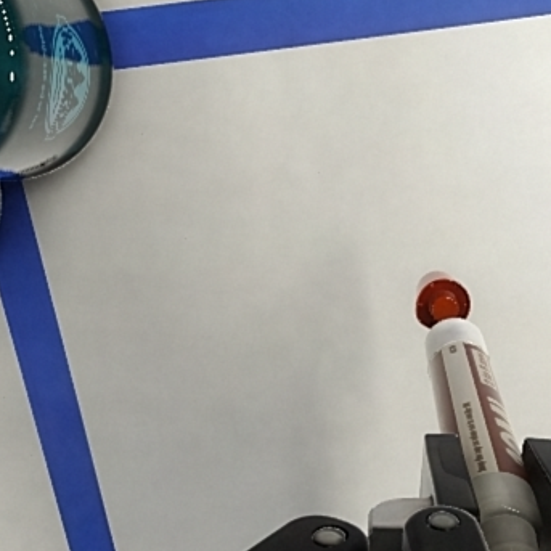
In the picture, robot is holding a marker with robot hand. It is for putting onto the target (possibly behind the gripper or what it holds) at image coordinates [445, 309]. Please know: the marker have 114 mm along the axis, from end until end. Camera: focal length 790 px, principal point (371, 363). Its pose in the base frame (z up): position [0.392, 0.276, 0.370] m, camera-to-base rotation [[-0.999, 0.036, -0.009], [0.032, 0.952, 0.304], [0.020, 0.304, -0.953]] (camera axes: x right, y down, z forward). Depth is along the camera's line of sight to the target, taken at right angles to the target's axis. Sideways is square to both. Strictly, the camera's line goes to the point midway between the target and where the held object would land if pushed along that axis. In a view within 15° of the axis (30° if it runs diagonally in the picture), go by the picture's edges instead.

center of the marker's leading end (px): (453, 345)
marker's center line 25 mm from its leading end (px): (463, 383)
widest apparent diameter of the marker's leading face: 60 px
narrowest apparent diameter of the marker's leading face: 54 px
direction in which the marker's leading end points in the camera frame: [-0.01, -0.43, 0.90]
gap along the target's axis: 23.4 mm
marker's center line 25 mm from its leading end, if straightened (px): (464, 371)
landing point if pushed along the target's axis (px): (445, 325)
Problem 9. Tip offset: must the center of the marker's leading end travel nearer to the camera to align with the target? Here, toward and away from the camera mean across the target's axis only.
yes
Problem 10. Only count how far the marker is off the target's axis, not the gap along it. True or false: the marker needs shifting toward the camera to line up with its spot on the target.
True
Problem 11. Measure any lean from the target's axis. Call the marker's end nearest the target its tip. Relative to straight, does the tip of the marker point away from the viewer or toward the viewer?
toward
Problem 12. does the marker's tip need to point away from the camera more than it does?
yes
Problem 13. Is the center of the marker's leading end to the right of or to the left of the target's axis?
left
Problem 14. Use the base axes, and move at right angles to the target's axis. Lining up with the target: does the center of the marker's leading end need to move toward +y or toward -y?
-y
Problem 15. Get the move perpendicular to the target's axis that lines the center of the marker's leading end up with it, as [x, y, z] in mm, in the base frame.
[-0.1, -5.1, 0.0]
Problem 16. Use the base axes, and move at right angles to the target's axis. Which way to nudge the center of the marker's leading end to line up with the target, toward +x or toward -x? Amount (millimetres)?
0.1 mm -x
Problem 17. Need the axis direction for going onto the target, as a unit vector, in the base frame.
[0.00, 0.00, -1.00]
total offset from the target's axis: 5.1 mm
